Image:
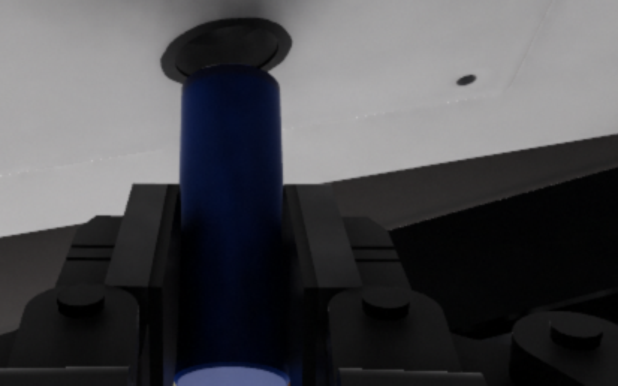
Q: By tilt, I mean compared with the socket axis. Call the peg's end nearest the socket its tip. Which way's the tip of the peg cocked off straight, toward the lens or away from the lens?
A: Away
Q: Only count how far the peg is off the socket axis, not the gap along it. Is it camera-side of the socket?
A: No.
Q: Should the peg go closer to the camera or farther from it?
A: Closer
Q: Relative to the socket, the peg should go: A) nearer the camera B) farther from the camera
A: A
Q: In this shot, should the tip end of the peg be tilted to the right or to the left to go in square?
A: It should be tilted to the left.
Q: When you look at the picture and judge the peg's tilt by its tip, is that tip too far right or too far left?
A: The tip is too far right.
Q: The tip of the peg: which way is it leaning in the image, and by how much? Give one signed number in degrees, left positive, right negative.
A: -10°
